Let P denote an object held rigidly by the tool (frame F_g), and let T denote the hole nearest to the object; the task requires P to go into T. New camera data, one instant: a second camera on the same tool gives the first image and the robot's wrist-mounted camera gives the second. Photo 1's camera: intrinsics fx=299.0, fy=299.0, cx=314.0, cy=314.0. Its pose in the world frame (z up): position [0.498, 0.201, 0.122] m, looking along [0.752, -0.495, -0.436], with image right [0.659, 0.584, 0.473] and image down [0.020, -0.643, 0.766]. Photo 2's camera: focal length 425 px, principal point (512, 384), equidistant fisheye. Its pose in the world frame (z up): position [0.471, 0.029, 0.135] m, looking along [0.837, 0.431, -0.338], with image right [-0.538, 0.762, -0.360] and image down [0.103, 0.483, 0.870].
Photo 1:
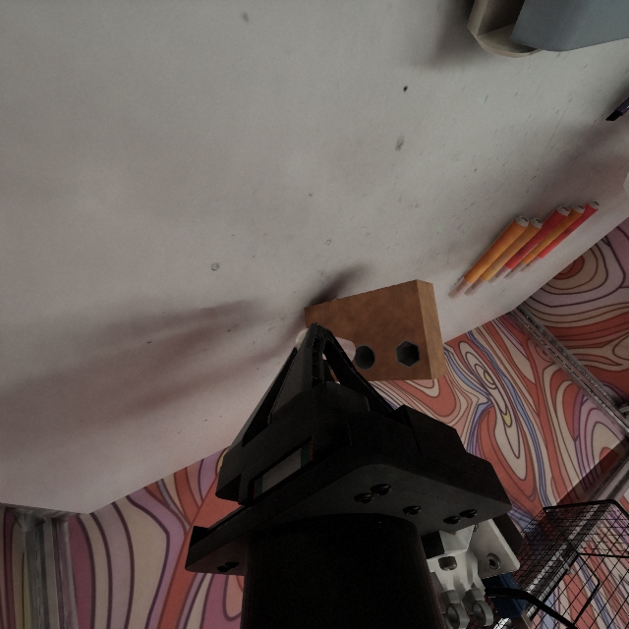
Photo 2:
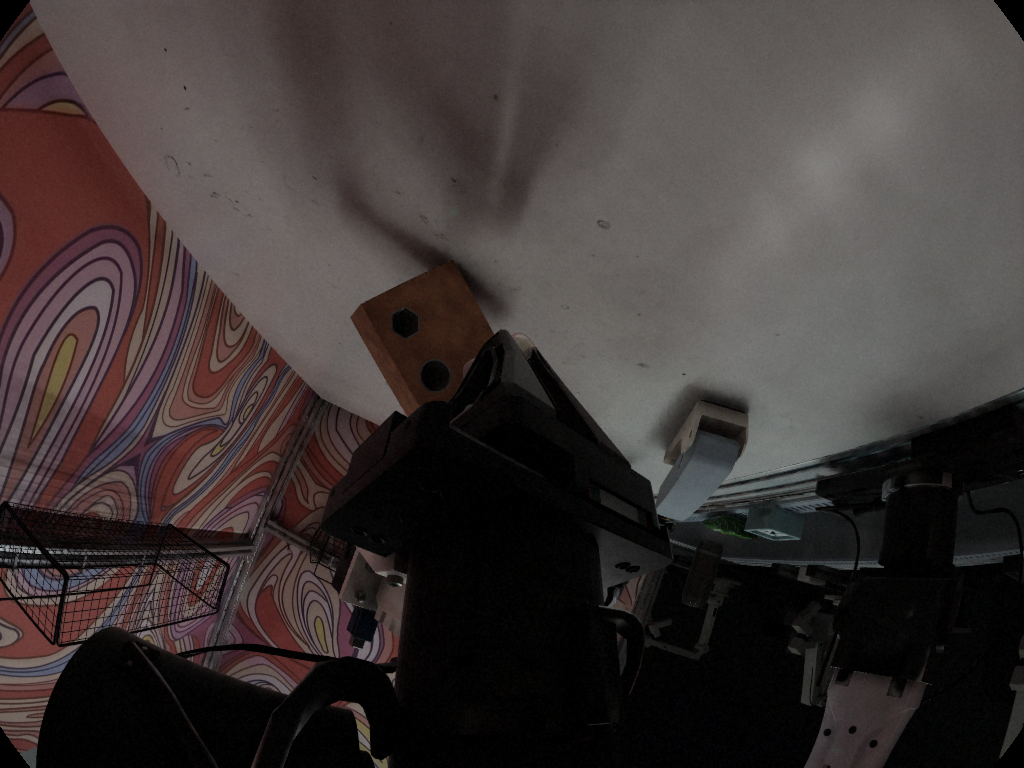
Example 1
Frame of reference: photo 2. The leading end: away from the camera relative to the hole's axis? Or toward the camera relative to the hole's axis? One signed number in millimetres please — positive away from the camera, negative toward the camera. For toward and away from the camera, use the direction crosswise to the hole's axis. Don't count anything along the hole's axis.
7.2
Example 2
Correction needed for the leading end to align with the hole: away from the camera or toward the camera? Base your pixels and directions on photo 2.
toward
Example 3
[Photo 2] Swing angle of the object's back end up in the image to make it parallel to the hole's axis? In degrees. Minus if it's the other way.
-9
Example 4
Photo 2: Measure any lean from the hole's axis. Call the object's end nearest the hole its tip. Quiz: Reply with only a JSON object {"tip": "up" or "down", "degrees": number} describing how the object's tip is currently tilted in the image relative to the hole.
{"tip": "down", "degrees": 9}
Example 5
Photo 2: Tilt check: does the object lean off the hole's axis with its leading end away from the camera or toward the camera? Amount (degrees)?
toward, 13°
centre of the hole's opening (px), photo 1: (364, 357)
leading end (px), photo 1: (346, 352)
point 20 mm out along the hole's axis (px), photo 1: (348, 359)
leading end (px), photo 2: (475, 375)
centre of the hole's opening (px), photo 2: (435, 375)
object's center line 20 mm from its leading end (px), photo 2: (500, 361)
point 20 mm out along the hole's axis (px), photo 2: (450, 371)
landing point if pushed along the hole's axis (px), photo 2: (449, 382)
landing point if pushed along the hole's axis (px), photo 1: (371, 348)
